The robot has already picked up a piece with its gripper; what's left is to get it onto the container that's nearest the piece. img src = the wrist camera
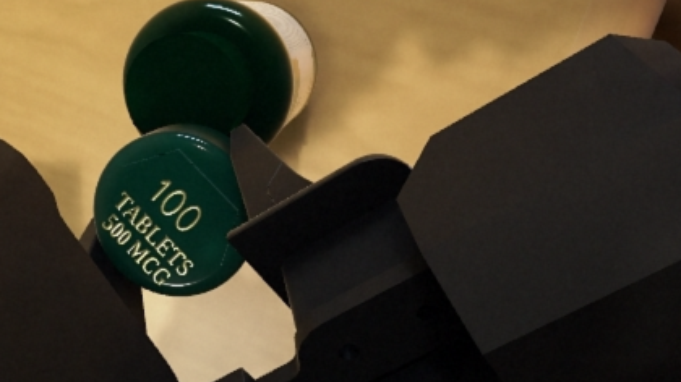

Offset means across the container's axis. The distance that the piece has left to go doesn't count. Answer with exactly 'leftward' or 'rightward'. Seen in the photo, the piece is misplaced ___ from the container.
rightward
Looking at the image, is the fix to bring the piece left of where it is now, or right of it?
The fix is to bring it left.
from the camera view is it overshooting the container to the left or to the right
to the right
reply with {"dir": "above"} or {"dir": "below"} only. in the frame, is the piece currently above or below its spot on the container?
{"dir": "below"}
